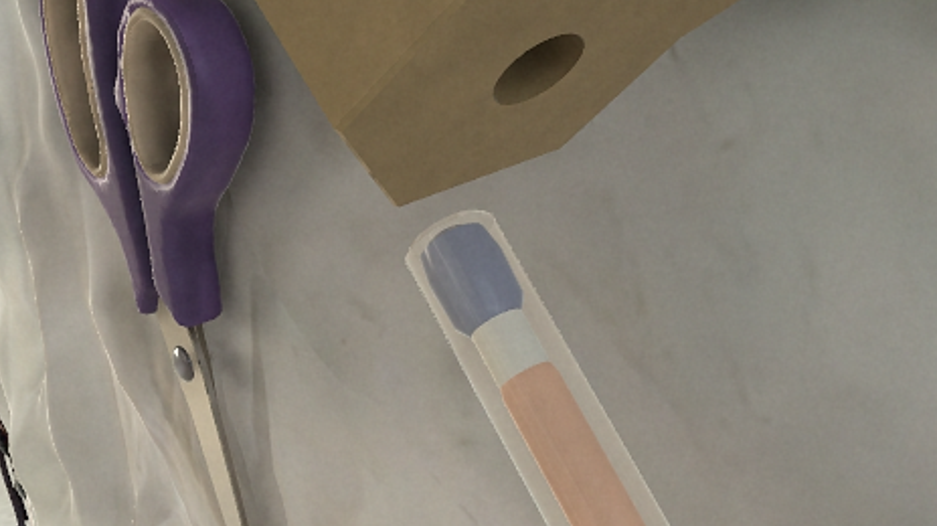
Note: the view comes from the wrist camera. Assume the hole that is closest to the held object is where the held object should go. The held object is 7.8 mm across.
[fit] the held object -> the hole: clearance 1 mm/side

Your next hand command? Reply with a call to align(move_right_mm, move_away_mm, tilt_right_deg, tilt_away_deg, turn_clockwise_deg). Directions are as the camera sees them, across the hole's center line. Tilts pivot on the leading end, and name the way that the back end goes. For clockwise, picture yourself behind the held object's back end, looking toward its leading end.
align(14.1, 14.0, 3, 1, 0)
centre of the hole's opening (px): (538, 70)
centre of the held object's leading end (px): (446, 233)
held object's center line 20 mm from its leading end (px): (570, 456)
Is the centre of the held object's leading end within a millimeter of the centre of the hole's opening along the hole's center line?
no
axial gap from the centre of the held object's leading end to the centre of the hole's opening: 13.3 mm
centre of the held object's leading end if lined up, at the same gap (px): (616, 184)
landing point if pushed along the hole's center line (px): (363, 101)
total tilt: 2.8°
